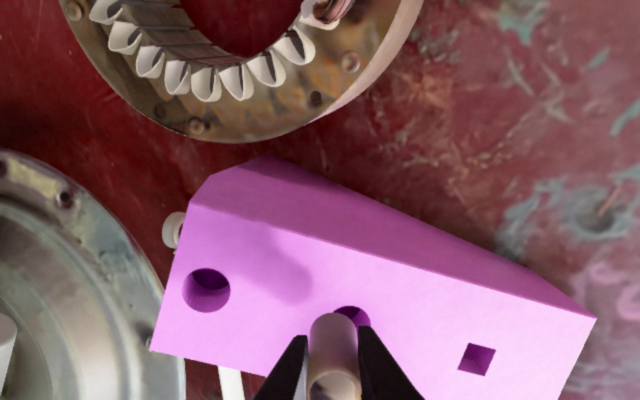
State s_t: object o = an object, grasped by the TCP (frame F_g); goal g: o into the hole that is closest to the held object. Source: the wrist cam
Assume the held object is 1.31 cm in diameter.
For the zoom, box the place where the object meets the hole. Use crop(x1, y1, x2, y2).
crop(240, 190, 450, 400)
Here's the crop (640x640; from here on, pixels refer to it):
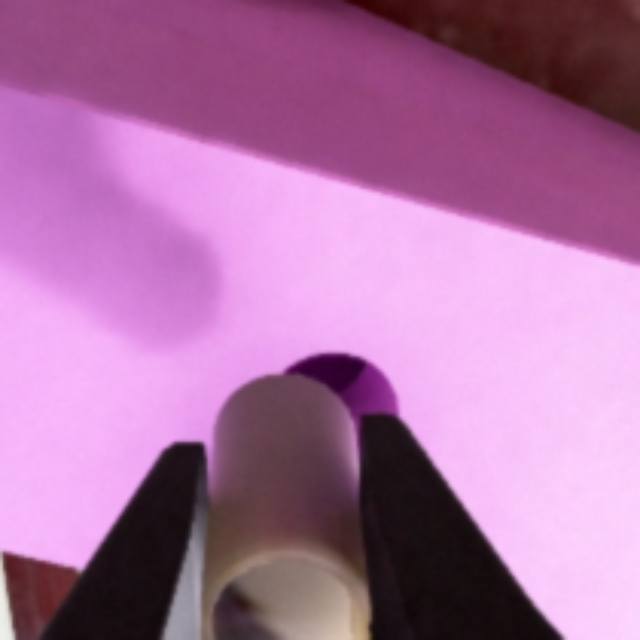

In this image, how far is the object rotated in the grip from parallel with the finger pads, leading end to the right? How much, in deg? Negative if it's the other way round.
0

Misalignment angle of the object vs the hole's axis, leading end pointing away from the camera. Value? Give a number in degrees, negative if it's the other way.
2

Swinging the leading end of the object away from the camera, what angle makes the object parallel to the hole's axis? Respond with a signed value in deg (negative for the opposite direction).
-2

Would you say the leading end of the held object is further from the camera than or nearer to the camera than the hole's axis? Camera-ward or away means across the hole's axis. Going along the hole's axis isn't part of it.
Nearer

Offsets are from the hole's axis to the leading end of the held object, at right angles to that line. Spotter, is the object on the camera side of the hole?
Yes

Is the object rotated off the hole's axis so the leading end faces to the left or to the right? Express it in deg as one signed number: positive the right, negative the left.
6

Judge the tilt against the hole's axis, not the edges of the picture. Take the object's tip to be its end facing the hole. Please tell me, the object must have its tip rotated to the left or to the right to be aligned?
To the left.

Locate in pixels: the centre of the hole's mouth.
(329, 417)

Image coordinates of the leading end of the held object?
(284, 437)

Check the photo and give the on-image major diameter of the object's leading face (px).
142 px

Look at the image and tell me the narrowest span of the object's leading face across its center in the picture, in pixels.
128 px

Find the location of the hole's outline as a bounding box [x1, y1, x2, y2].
[259, 353, 398, 479]

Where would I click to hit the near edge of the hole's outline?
(313, 355)

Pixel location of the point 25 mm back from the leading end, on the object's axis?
(285, 610)

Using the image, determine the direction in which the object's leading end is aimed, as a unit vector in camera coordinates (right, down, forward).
[0.02, -0.23, 0.97]

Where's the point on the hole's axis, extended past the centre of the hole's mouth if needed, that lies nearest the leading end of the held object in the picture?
(350, 489)

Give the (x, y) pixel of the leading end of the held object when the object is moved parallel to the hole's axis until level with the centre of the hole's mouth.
(268, 368)

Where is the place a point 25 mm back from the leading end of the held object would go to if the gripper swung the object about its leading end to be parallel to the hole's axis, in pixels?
(323, 611)
